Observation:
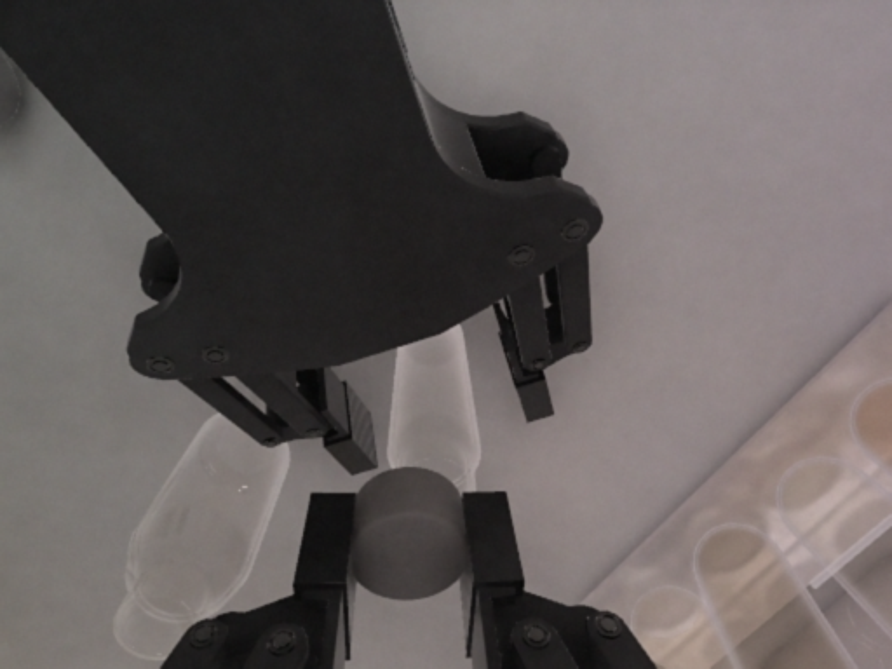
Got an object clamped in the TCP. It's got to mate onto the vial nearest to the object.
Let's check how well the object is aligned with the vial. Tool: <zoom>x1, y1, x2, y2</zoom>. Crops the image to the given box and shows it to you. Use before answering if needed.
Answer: <zoom>270, 390, 460, 580</zoom>
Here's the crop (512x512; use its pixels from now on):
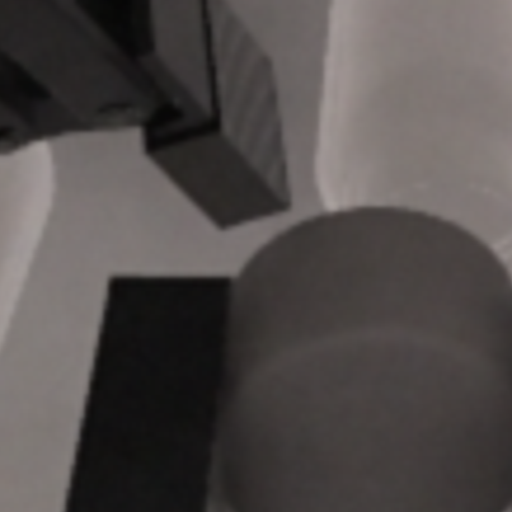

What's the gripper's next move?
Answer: Tilt the object's rear end 4° toward the viewer, pivoting on its leading end. Shift the object 5.3 mm to the right and 2.3 mm away from the viewer. Then guide it straight on.
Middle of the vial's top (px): [446, 275]
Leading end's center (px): [372, 319]
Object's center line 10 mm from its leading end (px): [372, 431]
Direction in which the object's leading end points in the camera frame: [-0.05, -0.45, 0.89]
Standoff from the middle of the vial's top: 7.6 mm
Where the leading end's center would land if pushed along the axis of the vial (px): [374, 250]
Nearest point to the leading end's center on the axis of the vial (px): [449, 344]
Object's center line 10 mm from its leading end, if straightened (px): [369, 423]
